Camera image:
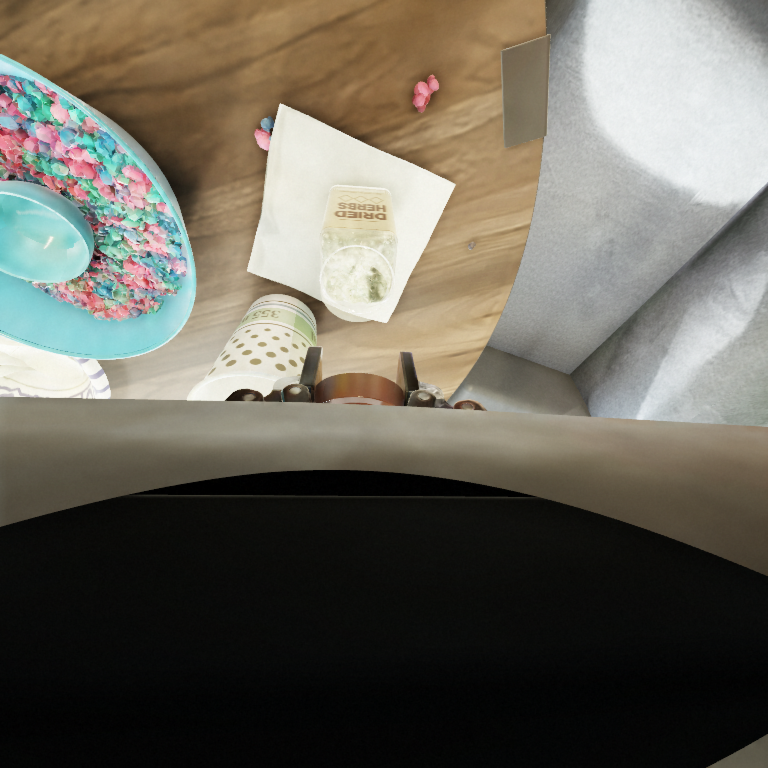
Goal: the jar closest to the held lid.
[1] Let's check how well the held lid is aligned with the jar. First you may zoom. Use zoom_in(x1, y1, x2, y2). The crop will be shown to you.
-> zoom_in(220, 210, 480, 470)
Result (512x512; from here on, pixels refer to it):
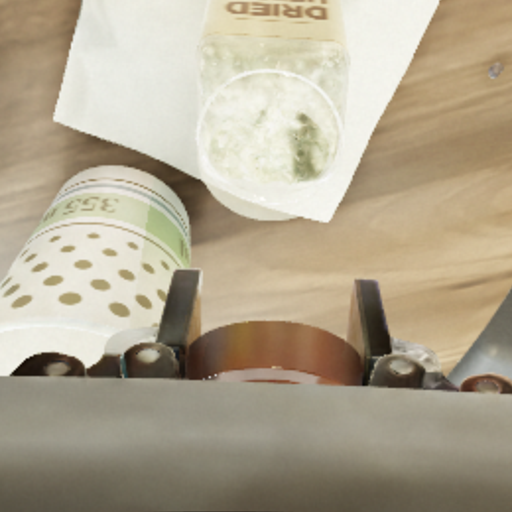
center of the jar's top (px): (270, 160)
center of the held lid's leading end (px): (273, 367)
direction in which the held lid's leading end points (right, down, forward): [0.01, -0.86, 0.51]
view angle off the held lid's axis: 61.1°
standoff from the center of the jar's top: 0.0422 m
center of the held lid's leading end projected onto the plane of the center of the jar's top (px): (275, 264)
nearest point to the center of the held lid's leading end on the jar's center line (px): (267, 259)
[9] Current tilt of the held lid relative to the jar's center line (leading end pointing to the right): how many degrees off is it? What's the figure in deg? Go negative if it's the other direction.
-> 1.5
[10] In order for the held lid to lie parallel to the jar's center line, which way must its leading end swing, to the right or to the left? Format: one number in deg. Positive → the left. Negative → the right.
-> 1.5
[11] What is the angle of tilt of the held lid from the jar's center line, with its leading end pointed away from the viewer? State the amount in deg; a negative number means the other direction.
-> -15.4
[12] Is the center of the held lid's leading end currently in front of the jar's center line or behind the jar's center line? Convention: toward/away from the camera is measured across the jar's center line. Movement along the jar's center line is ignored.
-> behind
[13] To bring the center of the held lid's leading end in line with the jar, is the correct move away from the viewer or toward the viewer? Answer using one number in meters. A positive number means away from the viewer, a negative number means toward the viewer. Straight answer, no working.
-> -0.0340
